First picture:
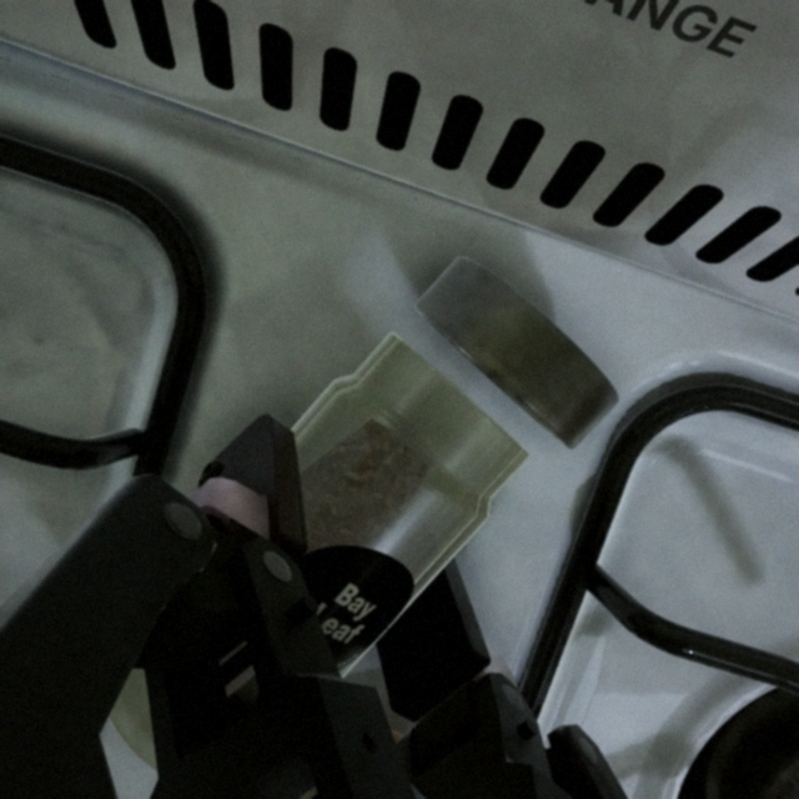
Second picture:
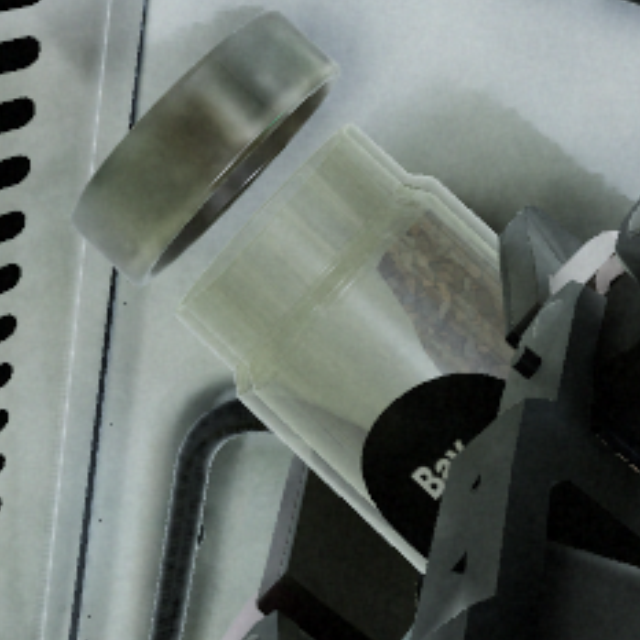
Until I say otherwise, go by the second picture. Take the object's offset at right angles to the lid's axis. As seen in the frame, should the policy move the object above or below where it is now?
Above
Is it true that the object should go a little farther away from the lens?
No
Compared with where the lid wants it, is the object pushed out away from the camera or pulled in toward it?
Pushed out
